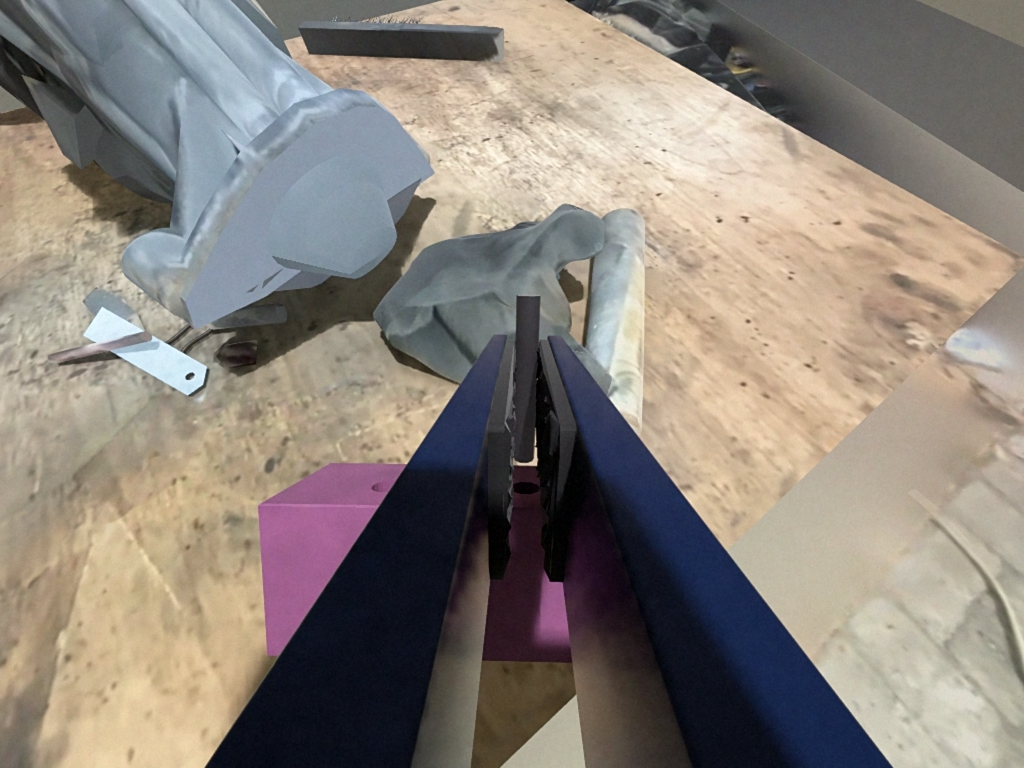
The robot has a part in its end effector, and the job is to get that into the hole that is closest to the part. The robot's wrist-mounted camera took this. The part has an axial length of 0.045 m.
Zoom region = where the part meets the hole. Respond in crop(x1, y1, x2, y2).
crop(450, 380, 640, 570)
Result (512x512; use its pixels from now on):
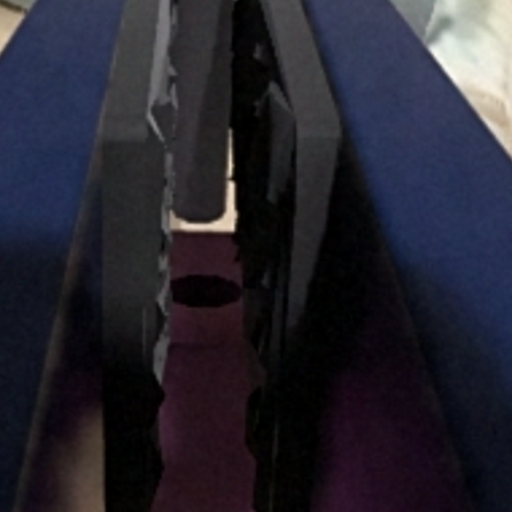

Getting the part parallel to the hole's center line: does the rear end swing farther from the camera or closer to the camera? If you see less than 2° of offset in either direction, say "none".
farther

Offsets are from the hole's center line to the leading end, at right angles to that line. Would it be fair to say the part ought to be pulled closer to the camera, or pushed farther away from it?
pushed

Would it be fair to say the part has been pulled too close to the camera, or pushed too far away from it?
pulled

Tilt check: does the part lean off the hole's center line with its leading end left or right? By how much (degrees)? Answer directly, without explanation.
left, 1°
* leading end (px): (198,209)
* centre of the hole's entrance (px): (202,290)
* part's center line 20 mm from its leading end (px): (204,32)
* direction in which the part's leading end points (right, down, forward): [-0.01, 0.95, 0.31]
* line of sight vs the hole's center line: 68°
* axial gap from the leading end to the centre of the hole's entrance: 11 mm
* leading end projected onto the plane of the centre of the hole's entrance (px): (197,305)
